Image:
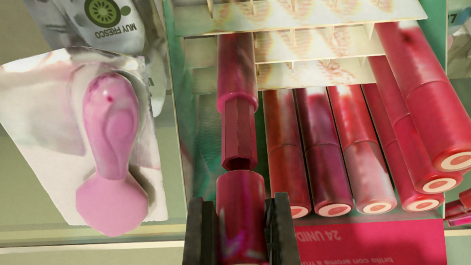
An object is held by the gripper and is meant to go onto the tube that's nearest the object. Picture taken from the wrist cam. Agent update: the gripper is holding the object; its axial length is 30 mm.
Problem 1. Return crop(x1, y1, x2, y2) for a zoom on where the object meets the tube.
crop(180, 95, 350, 265)
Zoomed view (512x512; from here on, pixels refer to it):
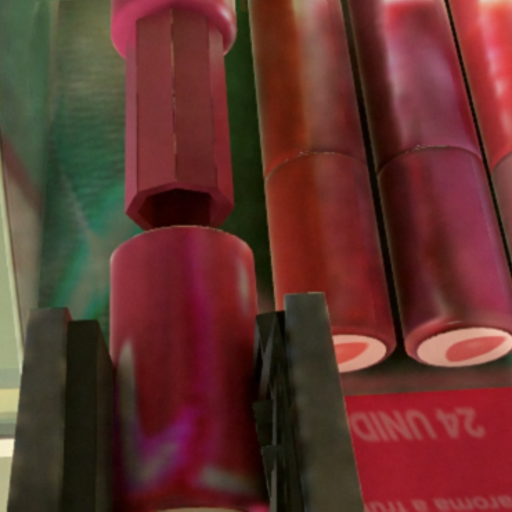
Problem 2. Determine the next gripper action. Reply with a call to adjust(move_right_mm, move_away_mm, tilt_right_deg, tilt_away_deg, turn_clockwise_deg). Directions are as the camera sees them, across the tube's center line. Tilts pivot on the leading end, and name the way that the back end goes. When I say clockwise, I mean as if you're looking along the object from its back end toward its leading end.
adjust(-0.1, -3.4, 0, 0, 0)
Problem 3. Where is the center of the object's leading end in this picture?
(181, 258)
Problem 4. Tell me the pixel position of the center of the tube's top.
(179, 210)
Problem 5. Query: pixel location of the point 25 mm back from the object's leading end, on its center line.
(190, 473)
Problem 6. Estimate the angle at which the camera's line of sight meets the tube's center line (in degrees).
60°
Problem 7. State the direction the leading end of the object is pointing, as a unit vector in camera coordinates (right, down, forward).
[-0.03, -0.81, 0.58]
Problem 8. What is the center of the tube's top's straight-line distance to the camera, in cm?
12.1 cm
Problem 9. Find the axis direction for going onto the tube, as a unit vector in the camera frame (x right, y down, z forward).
[-0.02, -0.81, 0.59]
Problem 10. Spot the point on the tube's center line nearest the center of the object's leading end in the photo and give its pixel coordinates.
(180, 244)
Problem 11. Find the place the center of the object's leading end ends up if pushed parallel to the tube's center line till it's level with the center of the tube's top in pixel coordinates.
(180, 224)
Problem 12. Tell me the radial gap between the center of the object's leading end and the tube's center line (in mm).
3 mm
